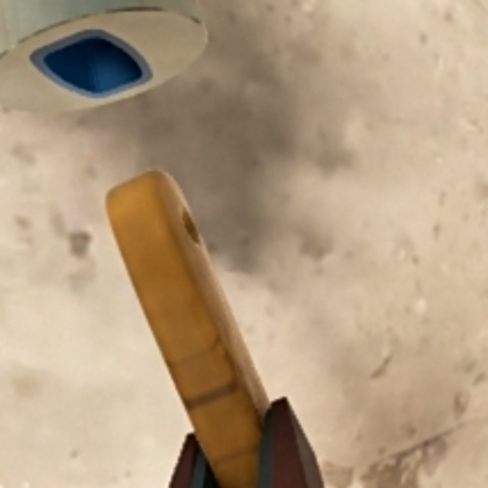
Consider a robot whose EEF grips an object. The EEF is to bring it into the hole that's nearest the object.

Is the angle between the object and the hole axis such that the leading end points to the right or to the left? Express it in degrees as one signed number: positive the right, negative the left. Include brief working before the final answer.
Leading end at (138, 182)
50 mm back along its center line: (210, 360)
If it were straight, that would be at (188, 366)
The difference has a component of 22.0 px to the right
At about 3.95 px/mm, that's 22.0 / 3.95 = 5.6 mm
Its back end leans asin(5.6 / 50) = 6° that way, so its leading end points to the left
=> -6

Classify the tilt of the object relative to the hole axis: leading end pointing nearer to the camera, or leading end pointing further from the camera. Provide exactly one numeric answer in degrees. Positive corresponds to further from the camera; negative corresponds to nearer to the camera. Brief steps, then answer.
If it were straight, the object would be seen about 79° from end-on
It's seen about 71° from end-on
Its back end leans 79 - 71 = 8° nearer to the camera, so its leading end points further from the camera
=> 8

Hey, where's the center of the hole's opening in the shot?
(96, 68)

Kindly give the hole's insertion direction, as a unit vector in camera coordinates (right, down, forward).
[-0.27, -0.96, 0.13]

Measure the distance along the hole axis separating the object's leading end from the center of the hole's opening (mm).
33.7 mm

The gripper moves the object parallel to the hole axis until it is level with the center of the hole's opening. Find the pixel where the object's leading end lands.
(109, 66)

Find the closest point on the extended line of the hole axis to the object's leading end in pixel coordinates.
(125, 184)
